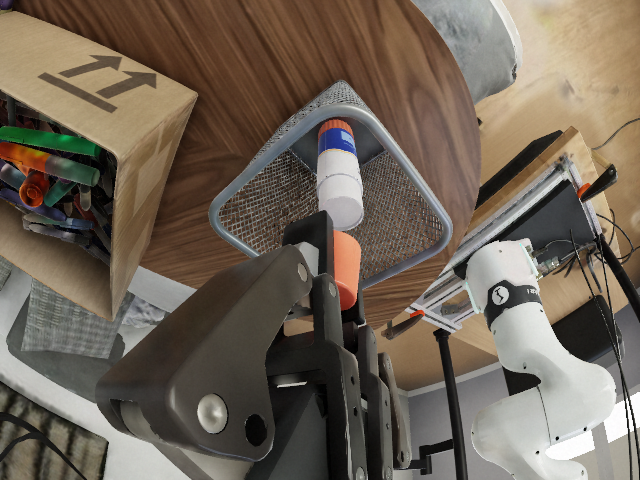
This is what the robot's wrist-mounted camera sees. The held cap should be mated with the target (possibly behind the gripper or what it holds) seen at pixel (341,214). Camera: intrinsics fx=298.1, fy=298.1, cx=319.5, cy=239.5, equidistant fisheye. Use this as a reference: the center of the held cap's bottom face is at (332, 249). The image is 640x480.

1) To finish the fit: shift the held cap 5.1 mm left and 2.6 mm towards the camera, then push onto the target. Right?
No. That move goes the wrong way. Tilt the held cap's rear end 7.8 degrees right and 4.2 degrees towards the camera, pivoting on its leading end. Shift the held cap 5.1 mm right and 2.6 mm towards the camera. Then push it straight on.
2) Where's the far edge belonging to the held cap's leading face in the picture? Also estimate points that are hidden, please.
(333, 266)
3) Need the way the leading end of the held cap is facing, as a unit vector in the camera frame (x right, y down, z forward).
[0.15, -0.75, 0.65]
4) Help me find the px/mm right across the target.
2.0
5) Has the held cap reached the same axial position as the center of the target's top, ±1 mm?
No
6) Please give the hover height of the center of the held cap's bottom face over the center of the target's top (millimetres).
21.8 mm
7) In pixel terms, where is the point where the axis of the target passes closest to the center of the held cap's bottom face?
(343, 244)
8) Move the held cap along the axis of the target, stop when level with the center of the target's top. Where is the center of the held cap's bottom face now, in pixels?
(331, 218)
